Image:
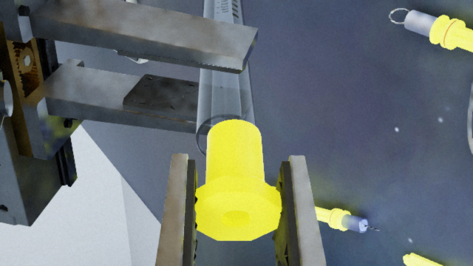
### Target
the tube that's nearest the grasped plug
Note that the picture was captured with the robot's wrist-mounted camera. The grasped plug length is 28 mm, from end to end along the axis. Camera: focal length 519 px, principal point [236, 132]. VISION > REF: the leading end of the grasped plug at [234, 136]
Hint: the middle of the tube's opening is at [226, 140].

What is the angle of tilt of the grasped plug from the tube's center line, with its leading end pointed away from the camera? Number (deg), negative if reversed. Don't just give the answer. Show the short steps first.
If it were straight, the grasped plug would be seen about 37° from end-on
It's seen about 49° from end-on
Its back end leans 49 - 37 = 12° further from the camera, so its leading end points nearer to the camera
So: -12
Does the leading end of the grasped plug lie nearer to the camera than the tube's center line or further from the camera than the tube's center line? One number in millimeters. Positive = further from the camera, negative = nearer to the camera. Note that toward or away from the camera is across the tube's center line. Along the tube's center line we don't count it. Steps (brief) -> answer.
Leading end at [234, 136], tube at [226, 140]
Gap along the axis ≈ 2.7 mm
Pushed straight in, it lands at [233, 131]
Its miss has a component of 8.1 px nearer to the camera
Scale that way ≈ 2.65 px/mm
Offset = 8.1 / 2.65 = 3.1 mm
So: -3.1
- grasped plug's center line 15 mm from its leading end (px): [235, 177]
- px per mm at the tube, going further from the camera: 2.6
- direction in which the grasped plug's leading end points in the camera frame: [-0.02, -0.75, 0.66]
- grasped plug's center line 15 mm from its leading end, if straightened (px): [235, 169]
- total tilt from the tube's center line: 12°
